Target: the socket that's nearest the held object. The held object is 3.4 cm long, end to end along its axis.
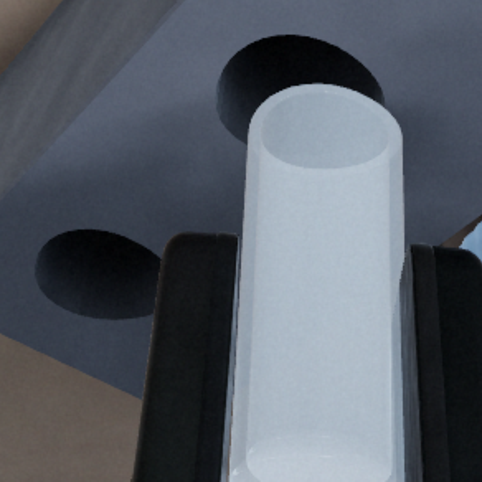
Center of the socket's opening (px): [297, 99]
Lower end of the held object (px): [323, 132]
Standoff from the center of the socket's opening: 2.0 mm
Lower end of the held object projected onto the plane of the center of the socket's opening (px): [323, 117]
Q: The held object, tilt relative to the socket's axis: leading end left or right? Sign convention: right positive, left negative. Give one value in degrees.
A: -1
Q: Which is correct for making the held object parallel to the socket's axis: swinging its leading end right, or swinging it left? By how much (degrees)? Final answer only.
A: Right, 1 degree
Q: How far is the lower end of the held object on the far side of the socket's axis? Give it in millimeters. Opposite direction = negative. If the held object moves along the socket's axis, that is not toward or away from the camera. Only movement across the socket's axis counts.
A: +2.4
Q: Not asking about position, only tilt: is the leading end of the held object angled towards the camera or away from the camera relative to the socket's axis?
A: Towards
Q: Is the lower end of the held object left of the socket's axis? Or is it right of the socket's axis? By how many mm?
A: Right, 2.8 mm
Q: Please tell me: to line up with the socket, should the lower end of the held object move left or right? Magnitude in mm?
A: Left, 2.8 mm
